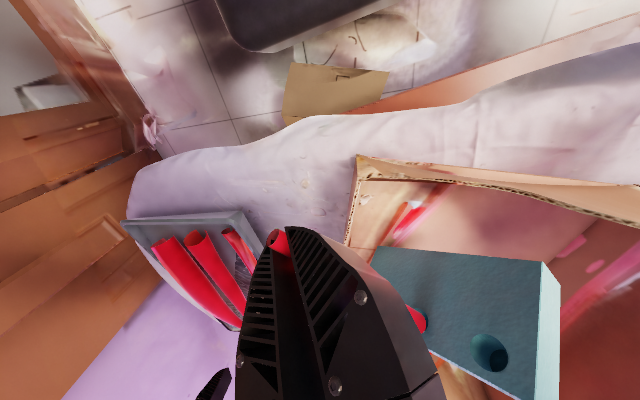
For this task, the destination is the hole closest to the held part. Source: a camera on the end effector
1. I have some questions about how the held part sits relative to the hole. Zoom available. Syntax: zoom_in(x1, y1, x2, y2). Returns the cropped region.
zoom_in(370, 290, 470, 390)
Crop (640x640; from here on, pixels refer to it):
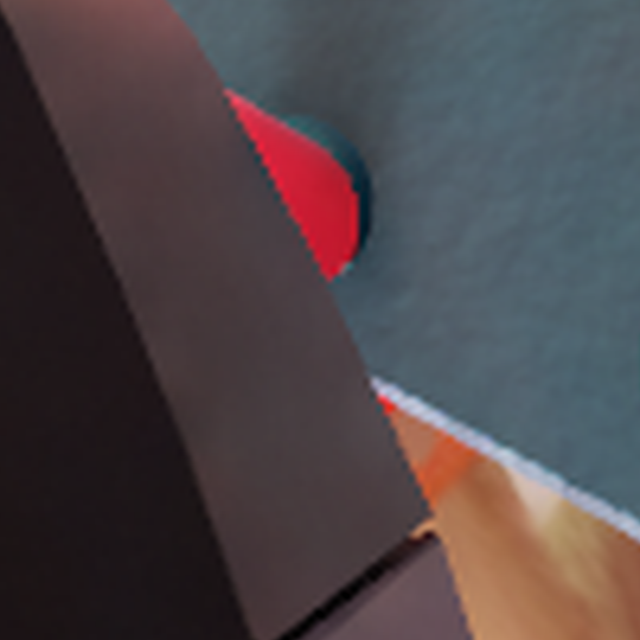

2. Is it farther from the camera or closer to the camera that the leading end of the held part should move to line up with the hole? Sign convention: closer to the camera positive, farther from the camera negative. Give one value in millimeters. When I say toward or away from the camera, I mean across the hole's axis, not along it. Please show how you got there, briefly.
Leading end at (287, 208), hole at (299, 196)
Gap along the axis ≈ 3.9 mm
Pushed straight in, it lands at (306, 222)
Its miss has a component of 18.1 px closer to the camera
Scale that way ≈ 8.5 px/mm
Offset = 18.1 / 8.5 = 2.1 mm
So: -2.1
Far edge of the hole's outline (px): (239, 154)
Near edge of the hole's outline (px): (366, 242)
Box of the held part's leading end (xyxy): [221, 132, 358, 290]
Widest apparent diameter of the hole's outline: 166 px
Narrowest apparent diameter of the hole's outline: 141 px
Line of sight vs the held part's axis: 27°
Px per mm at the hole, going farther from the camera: 8.4
